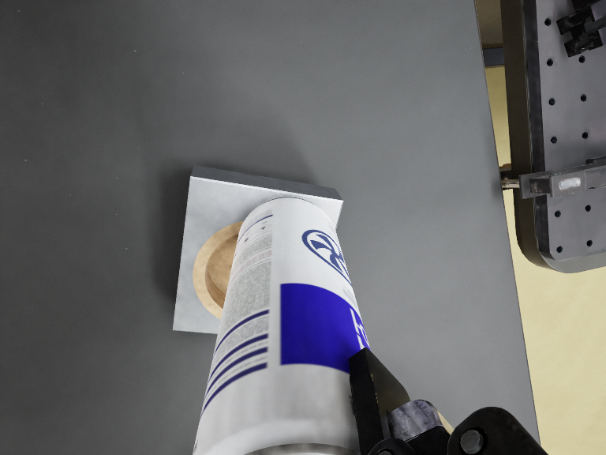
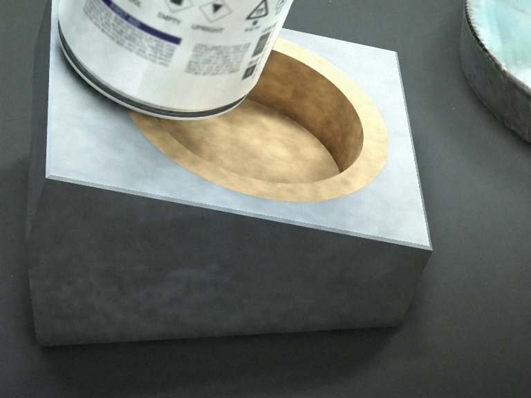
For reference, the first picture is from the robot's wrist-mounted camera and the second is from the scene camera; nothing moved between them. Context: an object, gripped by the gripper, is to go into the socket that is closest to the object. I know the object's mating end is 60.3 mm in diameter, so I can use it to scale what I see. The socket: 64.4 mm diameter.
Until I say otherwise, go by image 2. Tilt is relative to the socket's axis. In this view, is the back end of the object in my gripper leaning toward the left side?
No

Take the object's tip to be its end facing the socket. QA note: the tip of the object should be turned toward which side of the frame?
Right

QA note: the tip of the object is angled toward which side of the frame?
Left

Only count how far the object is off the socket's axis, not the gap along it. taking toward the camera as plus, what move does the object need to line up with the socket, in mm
+7.7 mm

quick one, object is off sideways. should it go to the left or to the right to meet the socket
to the right

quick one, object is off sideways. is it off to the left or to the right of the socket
to the left

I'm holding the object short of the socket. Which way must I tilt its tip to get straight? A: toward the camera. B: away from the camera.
A

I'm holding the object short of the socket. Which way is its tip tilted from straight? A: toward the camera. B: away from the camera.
B

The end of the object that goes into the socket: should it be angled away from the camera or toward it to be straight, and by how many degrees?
Toward the camera, 4°
